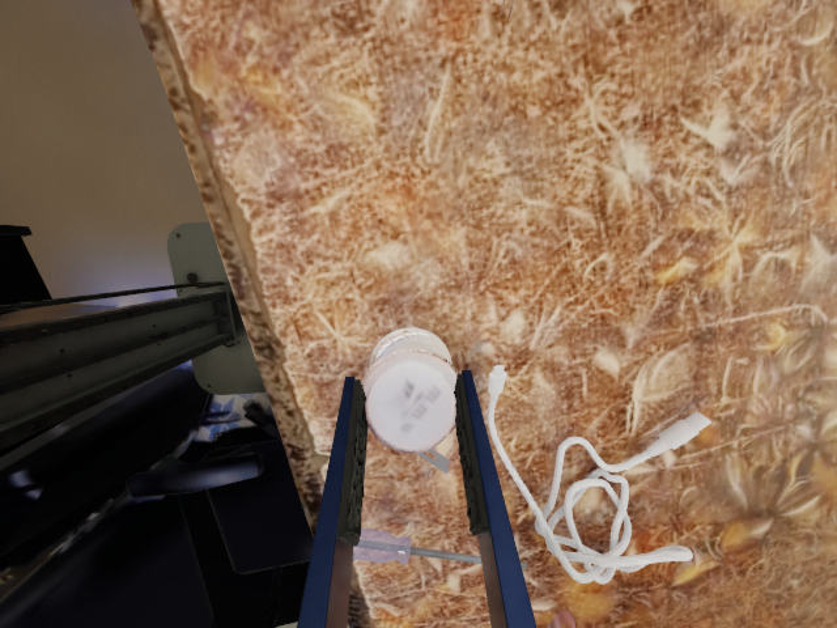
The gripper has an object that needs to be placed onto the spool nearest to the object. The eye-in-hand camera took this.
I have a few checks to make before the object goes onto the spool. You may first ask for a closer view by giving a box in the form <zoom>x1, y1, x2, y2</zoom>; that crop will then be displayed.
<zoom>320, 290, 520, 490</zoom>
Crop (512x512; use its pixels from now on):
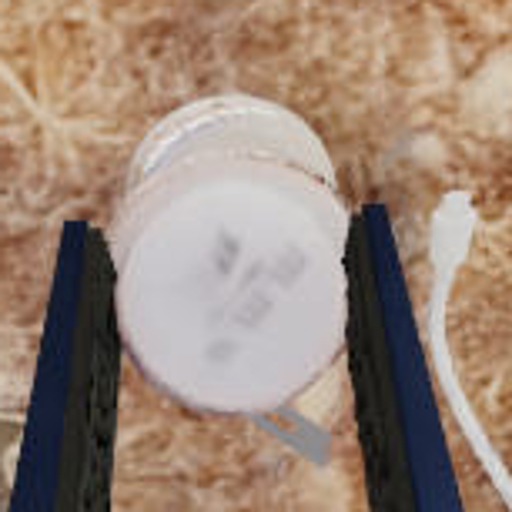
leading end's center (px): [232, 284]
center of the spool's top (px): [235, 283]
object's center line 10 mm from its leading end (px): [231, 303]
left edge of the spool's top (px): [95, 291]
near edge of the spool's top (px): [229, 150]
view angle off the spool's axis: 29°
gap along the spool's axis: 5.0 mm
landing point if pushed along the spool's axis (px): [231, 271]

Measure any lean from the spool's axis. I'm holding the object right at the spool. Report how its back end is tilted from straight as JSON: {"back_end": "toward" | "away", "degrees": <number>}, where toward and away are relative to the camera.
{"back_end": "toward", "degrees": 10}

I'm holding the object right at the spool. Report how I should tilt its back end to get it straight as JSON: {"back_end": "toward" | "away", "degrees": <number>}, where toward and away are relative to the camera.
{"back_end": "away", "degrees": 10}

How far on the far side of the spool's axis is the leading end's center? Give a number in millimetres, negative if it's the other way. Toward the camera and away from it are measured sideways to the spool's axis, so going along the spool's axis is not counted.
-2.5

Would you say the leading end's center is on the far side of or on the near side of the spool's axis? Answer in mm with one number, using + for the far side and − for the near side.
-2.5
